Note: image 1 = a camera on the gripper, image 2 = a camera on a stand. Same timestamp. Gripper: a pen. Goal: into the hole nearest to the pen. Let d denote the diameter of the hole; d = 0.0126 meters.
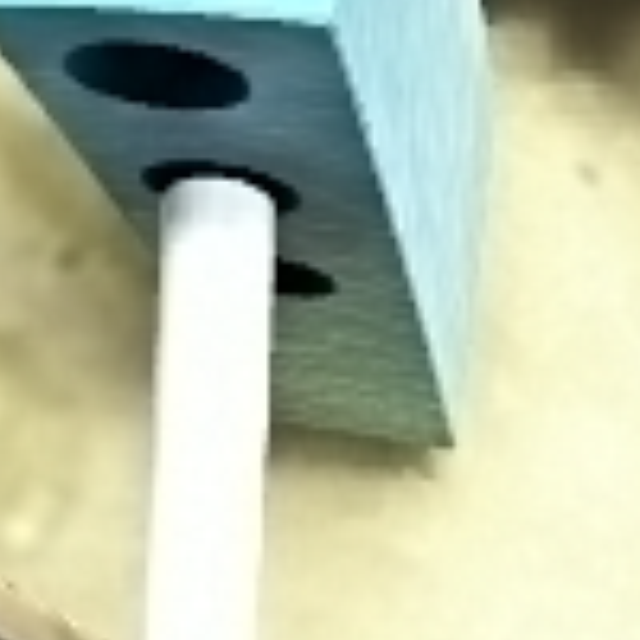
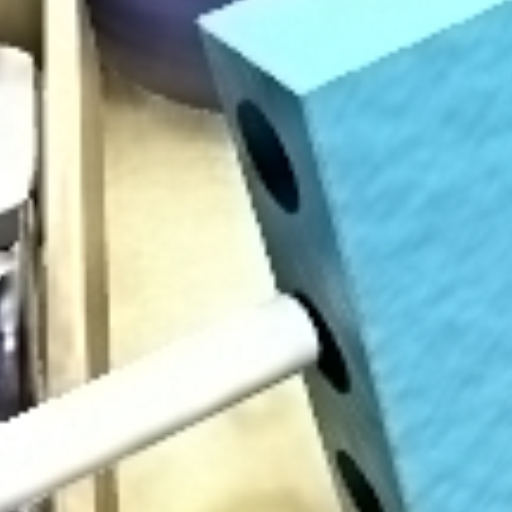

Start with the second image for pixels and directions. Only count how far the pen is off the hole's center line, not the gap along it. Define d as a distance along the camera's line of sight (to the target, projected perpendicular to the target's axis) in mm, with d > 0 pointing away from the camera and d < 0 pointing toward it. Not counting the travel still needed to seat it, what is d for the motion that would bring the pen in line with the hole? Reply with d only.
3
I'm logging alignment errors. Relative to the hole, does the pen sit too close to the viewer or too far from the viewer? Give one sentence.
It sits too close to the viewer.
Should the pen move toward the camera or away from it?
away
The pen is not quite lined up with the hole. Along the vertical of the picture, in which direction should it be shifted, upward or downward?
Downward
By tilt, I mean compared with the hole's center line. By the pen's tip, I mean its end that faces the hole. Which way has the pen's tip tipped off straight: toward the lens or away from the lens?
Away from the lens, by 6.8°.
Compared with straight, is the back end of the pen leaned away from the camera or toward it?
Toward the camera
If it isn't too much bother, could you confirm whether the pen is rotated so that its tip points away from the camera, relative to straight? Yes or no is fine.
Yes
